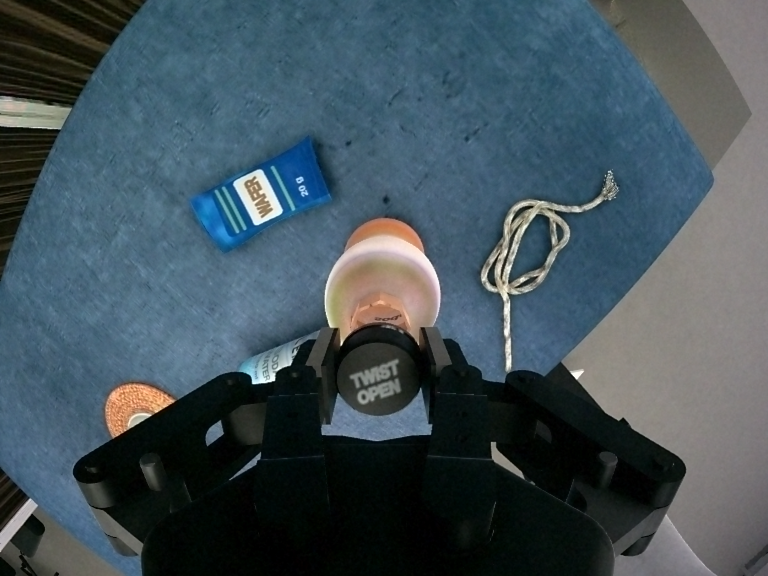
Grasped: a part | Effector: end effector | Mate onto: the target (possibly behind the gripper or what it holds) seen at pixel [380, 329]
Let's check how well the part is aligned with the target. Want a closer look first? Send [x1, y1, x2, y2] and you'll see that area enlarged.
[290, 260, 450, 420]
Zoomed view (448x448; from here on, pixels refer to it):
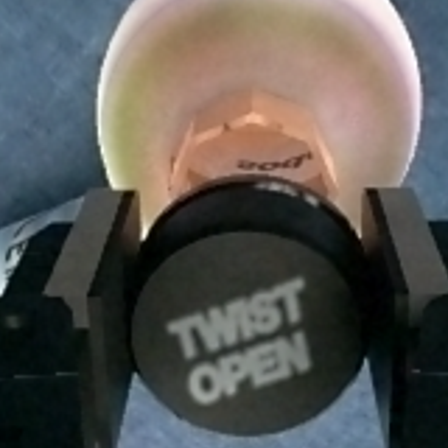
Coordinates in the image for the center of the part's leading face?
[251, 284]
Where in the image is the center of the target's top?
[253, 193]
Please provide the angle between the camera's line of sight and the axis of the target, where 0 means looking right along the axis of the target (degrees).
22.0 degrees
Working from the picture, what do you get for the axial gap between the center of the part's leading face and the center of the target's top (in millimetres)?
26.9 mm
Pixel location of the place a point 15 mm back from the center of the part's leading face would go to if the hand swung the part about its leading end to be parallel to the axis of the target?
[251, 337]
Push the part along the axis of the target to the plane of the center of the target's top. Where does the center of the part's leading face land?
[252, 210]
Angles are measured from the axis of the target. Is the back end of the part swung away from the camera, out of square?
No
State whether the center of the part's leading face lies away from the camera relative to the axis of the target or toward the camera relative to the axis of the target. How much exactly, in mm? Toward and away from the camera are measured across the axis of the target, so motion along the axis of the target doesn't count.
Away, 3.0 mm
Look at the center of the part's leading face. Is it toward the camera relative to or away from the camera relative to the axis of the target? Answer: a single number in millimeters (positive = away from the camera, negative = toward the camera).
3.0
